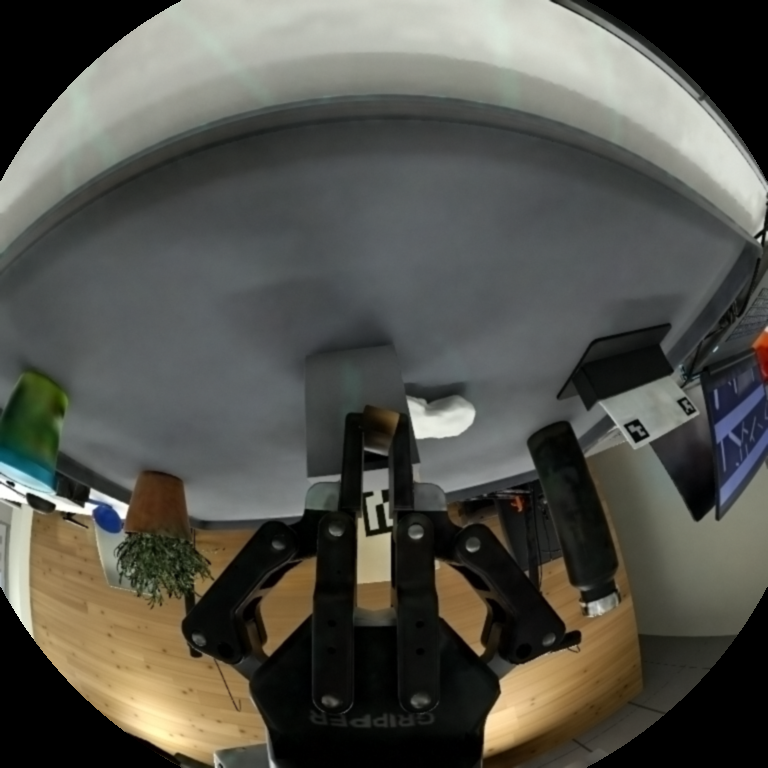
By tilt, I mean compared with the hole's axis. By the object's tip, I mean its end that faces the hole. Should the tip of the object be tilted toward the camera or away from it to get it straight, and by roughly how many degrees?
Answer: Toward the camera, 7°
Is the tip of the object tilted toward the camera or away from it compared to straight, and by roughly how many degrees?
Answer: Away from the camera, 7°
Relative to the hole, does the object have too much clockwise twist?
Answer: Yes.
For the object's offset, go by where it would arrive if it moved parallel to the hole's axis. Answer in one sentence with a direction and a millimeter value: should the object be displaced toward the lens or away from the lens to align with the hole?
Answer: It should be displaced 1.9 mm toward the lens.
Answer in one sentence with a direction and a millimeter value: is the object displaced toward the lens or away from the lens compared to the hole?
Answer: It is displaced 1.9 mm away from the lens.
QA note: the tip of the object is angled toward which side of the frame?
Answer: Left
